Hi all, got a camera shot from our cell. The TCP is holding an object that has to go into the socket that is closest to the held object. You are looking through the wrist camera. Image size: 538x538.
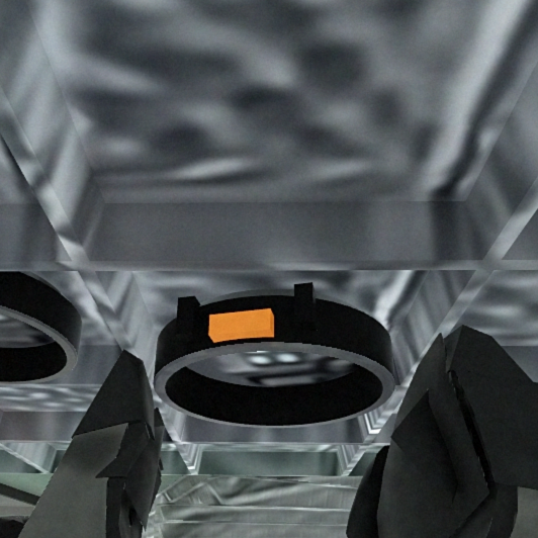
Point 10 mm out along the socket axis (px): (279, 381)

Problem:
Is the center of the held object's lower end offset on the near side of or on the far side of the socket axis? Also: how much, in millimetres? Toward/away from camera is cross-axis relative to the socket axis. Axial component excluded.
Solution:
Near side, 6.6 mm

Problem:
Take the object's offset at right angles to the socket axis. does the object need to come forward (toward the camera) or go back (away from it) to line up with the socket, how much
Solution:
back, 6.6 mm
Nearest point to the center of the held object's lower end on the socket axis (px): (278, 353)

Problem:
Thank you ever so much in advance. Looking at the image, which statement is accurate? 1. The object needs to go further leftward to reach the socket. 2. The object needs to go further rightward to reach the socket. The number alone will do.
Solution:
2

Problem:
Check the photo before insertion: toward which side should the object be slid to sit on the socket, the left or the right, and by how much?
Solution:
The right, 1.2 mm
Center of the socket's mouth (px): (278, 339)
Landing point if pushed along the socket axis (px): (272, 325)

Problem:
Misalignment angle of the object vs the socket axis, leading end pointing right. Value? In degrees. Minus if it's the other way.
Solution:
0

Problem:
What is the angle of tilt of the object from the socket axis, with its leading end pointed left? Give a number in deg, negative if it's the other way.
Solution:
0
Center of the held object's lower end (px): (272, 340)
